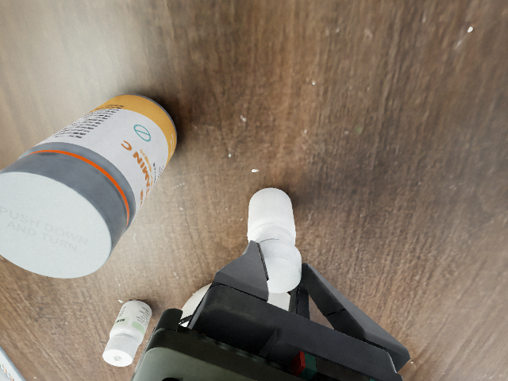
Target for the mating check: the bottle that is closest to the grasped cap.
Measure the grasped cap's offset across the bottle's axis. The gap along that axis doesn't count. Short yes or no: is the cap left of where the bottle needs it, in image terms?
No
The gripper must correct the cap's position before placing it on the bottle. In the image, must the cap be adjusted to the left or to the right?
To the left
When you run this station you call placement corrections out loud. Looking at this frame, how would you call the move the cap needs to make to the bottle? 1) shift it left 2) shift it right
1
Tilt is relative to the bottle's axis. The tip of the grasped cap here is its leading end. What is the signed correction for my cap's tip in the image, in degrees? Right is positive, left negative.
-5°
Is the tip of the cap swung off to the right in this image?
Yes.
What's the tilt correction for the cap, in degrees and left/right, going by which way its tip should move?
5° left
